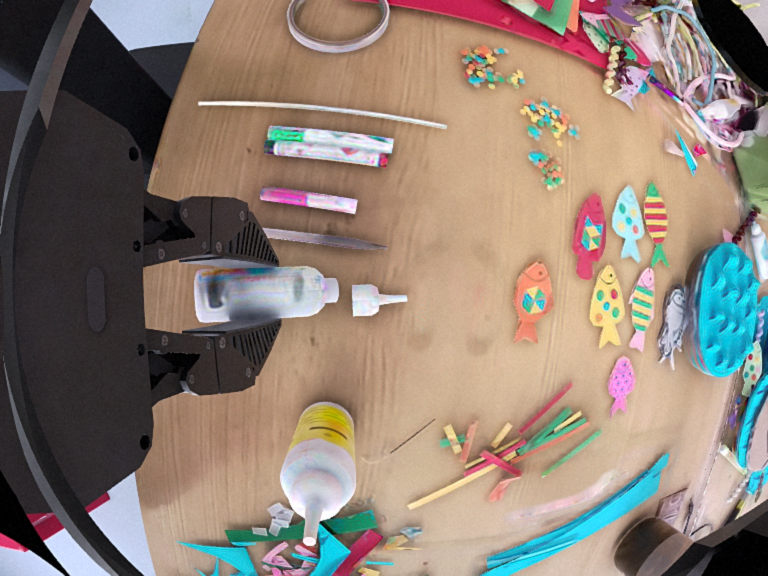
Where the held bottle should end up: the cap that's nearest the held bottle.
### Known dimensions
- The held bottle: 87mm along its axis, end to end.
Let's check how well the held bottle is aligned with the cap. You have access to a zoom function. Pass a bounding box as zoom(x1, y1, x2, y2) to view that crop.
zoom(220, 230, 370, 380)
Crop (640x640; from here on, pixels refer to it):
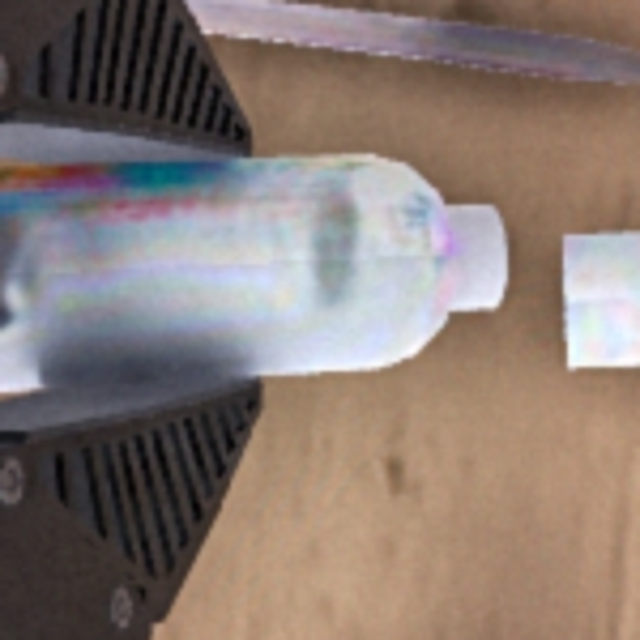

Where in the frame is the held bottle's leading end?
(490, 256)

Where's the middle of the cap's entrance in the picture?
(565, 301)

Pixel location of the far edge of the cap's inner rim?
(565, 300)

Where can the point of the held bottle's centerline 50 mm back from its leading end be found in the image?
(155, 271)

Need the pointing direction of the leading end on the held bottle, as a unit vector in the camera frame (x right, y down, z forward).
[0.90, -0.04, 0.44]

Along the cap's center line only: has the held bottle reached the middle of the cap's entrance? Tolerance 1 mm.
No

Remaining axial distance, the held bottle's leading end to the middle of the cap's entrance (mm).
11 mm

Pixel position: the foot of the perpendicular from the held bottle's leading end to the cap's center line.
(492, 304)

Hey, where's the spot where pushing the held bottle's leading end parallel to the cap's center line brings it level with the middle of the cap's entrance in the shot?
(563, 253)

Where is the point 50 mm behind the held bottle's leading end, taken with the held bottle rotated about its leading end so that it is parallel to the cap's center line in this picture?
(165, 268)

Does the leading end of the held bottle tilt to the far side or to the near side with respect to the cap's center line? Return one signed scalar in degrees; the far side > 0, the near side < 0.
21

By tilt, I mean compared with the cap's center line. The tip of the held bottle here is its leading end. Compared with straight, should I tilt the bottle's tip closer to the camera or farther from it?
Closer to the camera.
